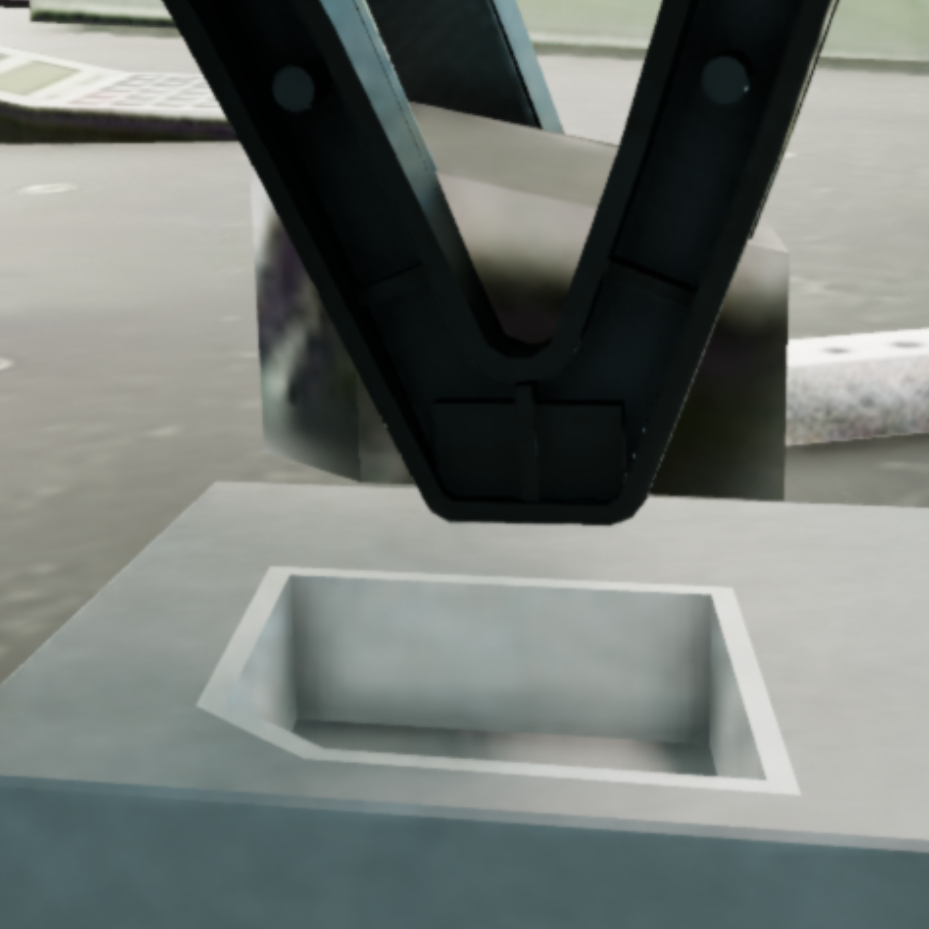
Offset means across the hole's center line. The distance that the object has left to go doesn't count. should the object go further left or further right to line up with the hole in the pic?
further left
